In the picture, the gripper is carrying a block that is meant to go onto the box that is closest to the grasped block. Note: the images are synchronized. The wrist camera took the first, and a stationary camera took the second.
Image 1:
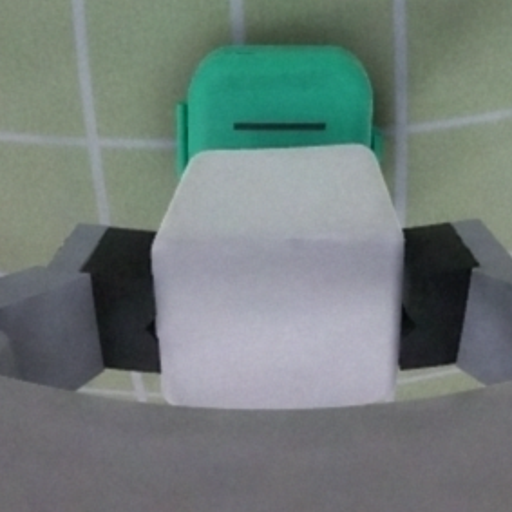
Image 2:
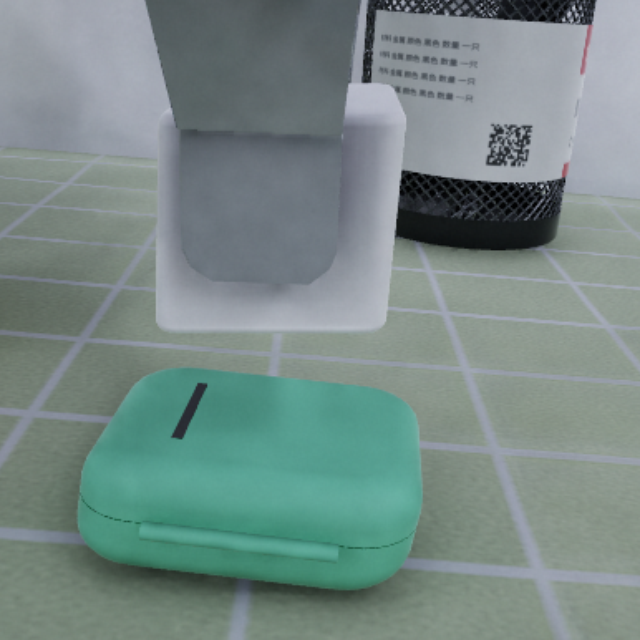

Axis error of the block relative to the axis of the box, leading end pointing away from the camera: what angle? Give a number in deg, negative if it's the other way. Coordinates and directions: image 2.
+1
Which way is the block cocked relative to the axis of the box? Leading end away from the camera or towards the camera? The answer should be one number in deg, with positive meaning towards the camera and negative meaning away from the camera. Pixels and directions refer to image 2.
-1
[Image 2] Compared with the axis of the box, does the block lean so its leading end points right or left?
Right
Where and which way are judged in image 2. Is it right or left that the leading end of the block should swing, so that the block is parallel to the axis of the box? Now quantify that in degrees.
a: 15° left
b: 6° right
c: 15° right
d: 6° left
d
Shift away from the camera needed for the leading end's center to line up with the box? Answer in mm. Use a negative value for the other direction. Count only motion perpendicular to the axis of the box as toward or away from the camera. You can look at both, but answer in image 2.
+0.4
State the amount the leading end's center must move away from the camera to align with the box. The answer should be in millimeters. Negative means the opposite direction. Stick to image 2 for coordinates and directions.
+0.4
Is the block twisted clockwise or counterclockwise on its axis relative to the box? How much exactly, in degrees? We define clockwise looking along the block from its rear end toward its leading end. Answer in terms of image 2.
Counterclockwise, 2°
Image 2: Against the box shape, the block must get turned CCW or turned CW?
CW
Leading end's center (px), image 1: (282, 228)
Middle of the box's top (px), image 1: (279, 179)
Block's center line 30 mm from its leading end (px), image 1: (288, 317)
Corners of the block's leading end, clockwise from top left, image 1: (185, 147), (374, 140), (372, 293), (196, 300)
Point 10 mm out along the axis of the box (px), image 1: (281, 200)
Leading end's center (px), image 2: (276, 295)
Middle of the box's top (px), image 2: (267, 416)
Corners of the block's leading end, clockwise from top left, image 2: (189, 262), (378, 261), (387, 338), (149, 338)
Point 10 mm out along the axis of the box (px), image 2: (271, 359)
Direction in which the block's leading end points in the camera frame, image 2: [0.01, 0.96, 0.29]
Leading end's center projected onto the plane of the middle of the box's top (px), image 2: (267, 417)
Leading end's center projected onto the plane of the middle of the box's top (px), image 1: (277, 179)
